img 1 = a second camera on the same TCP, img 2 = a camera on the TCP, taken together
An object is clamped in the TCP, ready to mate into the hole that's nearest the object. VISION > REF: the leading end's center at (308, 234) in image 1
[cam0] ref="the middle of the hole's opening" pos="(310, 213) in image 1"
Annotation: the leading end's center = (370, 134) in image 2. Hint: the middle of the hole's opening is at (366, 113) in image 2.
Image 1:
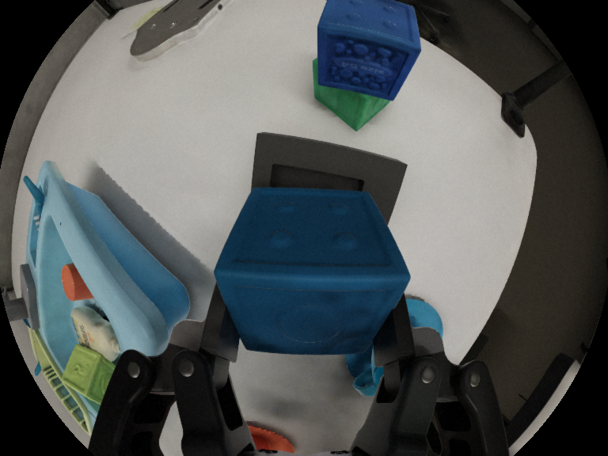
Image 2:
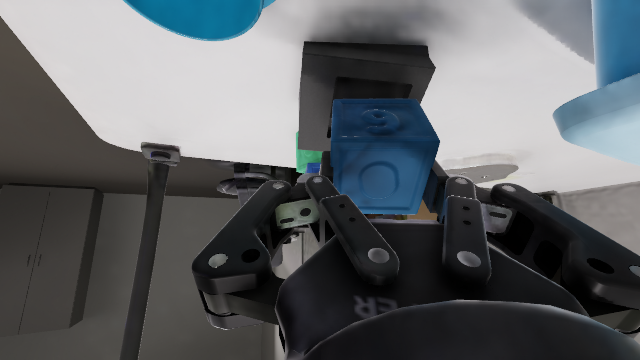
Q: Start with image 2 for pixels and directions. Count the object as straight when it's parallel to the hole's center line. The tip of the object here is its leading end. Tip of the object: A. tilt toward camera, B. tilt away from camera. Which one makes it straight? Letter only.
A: A
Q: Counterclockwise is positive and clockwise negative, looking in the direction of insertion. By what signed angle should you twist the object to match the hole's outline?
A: -7.5°
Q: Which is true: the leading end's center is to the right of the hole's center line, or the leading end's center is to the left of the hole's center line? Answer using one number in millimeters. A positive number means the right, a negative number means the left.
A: 1
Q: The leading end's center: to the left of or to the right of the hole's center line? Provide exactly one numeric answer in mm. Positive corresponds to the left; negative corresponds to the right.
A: -1
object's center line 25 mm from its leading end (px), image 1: (308, 269)
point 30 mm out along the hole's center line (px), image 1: (309, 237)
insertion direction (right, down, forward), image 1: [0.05, -0.46, 0.88]
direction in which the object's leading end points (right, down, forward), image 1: [0.02, -0.58, 0.81]
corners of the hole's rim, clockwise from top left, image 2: (336, 75), (413, 84), (390, 144), (326, 138)
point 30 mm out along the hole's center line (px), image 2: (370, 137)
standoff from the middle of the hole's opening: 27 mm
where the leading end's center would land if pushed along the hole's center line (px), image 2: (366, 113)
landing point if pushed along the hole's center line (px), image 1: (309, 213)
